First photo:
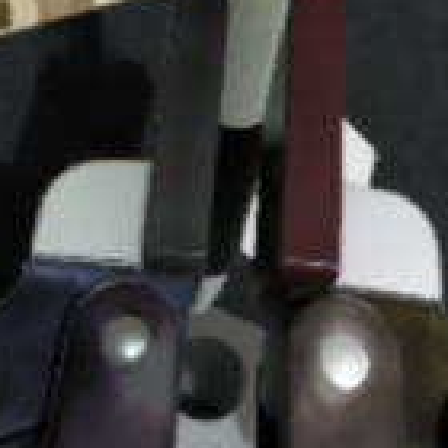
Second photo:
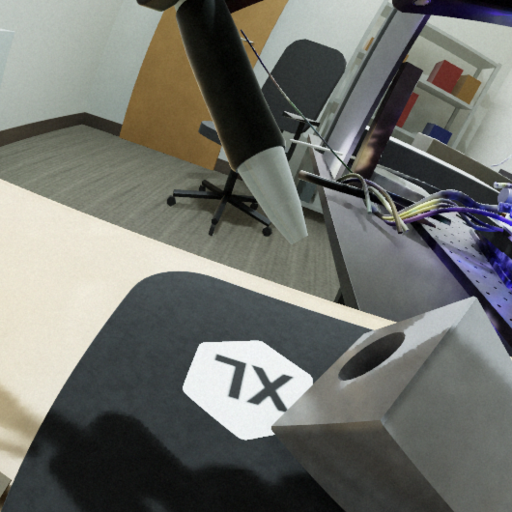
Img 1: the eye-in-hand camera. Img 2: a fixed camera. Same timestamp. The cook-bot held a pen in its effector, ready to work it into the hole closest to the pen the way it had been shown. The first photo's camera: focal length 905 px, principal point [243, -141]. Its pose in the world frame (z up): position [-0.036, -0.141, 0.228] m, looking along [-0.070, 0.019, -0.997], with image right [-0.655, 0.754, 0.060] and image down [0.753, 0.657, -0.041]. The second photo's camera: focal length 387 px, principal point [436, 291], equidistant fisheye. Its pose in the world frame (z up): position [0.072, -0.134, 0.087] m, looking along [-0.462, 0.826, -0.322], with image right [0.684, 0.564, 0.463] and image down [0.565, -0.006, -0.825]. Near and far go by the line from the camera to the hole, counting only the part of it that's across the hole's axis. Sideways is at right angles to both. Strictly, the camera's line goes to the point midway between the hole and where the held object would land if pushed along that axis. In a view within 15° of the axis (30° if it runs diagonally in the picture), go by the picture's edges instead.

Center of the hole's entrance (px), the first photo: [205, 377]
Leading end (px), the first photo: [198, 302]
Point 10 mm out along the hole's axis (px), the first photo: [211, 347]
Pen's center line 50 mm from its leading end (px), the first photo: [231, 123]
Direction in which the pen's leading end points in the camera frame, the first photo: [-0.13, 0.81, 0.57]
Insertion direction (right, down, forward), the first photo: [-0.14, 0.86, 0.49]
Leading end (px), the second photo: [299, 240]
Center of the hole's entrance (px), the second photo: [371, 355]
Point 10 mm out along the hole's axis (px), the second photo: [344, 315]
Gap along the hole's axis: 27.4 mm
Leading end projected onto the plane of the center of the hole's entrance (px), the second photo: [377, 360]
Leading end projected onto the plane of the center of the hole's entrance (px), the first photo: [181, 389]
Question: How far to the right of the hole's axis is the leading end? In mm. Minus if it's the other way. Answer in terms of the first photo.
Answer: -4.0
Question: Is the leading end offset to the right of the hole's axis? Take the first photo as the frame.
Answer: No
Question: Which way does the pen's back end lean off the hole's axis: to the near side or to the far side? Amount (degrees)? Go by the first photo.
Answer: Near side, 5°
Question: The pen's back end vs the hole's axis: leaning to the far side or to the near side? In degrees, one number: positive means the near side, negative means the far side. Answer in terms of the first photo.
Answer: 5
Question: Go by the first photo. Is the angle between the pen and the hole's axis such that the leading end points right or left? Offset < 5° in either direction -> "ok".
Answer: ok
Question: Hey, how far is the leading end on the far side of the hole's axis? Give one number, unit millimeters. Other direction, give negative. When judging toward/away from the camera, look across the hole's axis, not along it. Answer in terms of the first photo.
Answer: -3.4
